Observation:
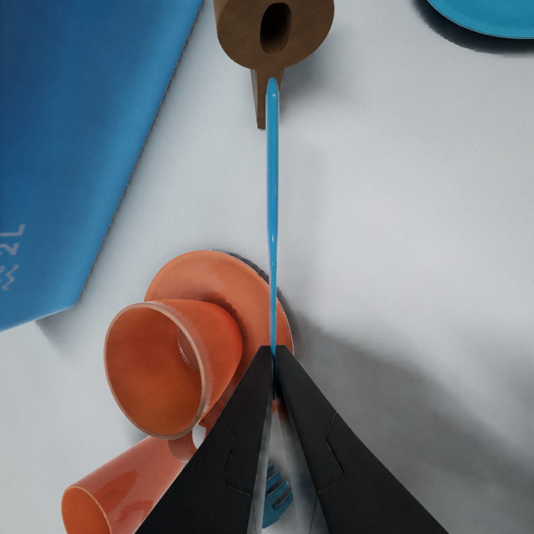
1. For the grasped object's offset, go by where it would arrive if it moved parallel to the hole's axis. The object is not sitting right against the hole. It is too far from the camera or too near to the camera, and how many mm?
Too far from the camera, by 4.1 mm.

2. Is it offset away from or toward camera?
Away

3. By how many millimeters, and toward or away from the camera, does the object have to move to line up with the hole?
4.1 mm toward the camera.

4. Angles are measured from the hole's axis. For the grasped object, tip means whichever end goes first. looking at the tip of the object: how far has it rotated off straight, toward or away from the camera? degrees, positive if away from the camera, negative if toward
-9°

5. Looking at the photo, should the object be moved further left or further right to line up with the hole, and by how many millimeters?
Further right, 2.6 mm

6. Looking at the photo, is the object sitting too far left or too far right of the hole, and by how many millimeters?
Too far left, 2.6 mm

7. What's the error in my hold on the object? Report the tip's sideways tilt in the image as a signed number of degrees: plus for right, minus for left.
8°

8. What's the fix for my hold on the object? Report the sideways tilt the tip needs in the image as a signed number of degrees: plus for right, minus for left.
-8°
